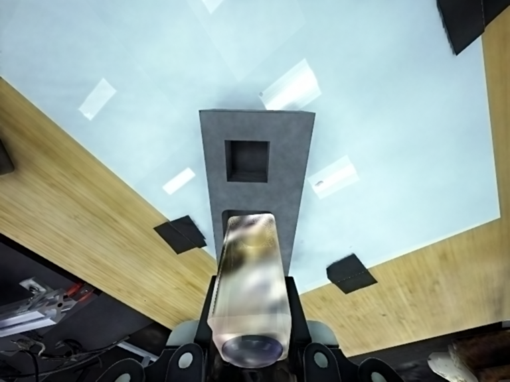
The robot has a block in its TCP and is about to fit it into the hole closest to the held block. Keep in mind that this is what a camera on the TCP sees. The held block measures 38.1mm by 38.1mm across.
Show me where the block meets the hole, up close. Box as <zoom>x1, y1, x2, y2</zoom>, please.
<zoom>120, 102, 400, 382</zoom>
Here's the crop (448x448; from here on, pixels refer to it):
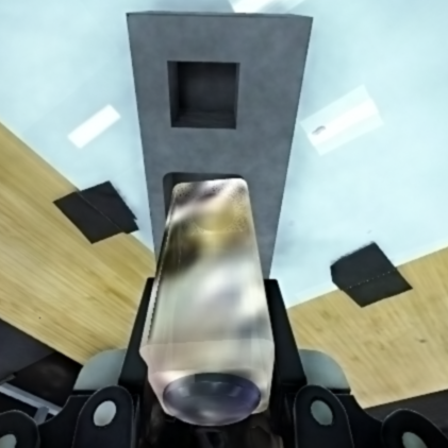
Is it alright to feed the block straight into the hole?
No. Turn the block 7 degrees clockwise, as seen from its back end. Shift the block 5 mm left. Then guide it straight in.
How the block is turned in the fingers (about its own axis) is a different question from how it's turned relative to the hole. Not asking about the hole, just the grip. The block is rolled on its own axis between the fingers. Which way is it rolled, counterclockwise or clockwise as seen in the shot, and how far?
Counterclockwise, 8°
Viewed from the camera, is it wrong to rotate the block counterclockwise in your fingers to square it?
Yes
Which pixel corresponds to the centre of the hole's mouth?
(203, 205)
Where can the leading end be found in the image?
(213, 207)
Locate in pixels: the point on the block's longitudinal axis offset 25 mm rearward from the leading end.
(212, 245)
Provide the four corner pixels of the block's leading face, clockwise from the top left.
(171, 182), (246, 176), (249, 229), (183, 235)
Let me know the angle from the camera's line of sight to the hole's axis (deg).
41
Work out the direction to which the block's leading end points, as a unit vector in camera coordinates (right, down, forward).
[0.00, -0.49, 0.87]
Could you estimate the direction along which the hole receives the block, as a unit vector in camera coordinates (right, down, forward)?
[0.02, -0.46, 0.89]
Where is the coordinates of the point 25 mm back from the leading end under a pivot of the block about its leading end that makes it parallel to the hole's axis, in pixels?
(211, 244)
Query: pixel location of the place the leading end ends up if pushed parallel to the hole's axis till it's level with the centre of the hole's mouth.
(213, 204)
